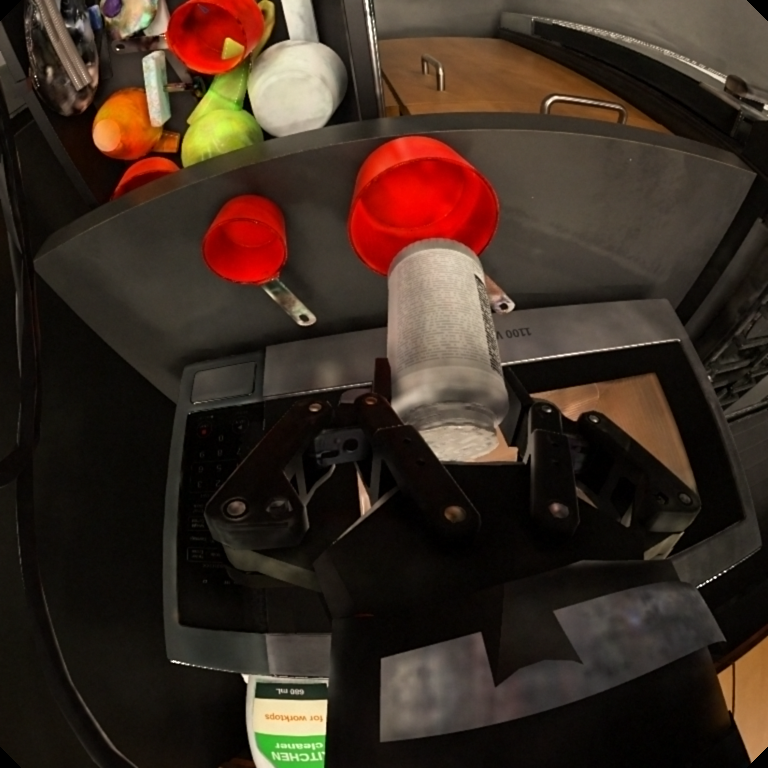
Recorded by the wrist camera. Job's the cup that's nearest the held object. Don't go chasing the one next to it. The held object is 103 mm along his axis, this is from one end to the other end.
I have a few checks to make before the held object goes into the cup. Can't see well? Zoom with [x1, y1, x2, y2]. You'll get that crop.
[160, 50, 590, 480]
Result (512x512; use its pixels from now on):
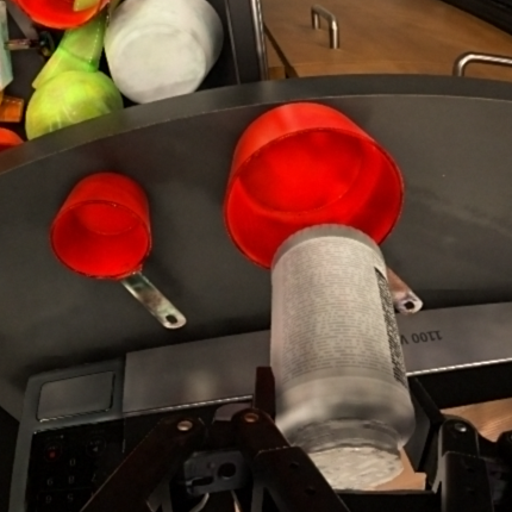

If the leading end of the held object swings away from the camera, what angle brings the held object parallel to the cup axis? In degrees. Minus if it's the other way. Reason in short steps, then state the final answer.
If it were straight, the held object would be seen about 45° from end-on
It's seen about 42° from end-on
Its tail end leans 45 - 42 = 3° closer to the camera, so its leading end points farther from the camera
Final answer: -3

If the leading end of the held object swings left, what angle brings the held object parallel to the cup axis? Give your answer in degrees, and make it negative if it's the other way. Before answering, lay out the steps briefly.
Leading end at (327, 264)
50 mm back along its center line: (335, 348)
If it were straight, that would be at (352, 350)
The difference has a component of 15.4 px left
At about 2.48 px/mm, that's 15.4 / 2.48 = 6.2 mm
Its tail end leans asin(6.2 / 50) = 7° that way, so its leading end points right
Final answer: 7

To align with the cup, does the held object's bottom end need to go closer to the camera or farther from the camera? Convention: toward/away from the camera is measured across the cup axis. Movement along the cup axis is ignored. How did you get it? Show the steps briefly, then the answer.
Leading end at (327, 264), cup at (316, 210)
Gap along the axis ≈ 29.8 mm
Pushed straight in, it lands at (315, 226)
Its miss has a component of 14.7 px farther from the camera
Scale that way ≈ 1.5 px/mm
Offset = 14.7 / 1.5 = 9.8 mm
Final answer: Closer

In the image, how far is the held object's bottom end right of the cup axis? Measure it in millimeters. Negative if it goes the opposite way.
-2.9

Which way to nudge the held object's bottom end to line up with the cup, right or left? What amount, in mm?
Right, 2.9 mm

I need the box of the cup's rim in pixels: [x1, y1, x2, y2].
[228, 131, 400, 273]

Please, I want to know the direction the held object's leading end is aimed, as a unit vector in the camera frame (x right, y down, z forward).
[0.02, -0.86, 0.51]
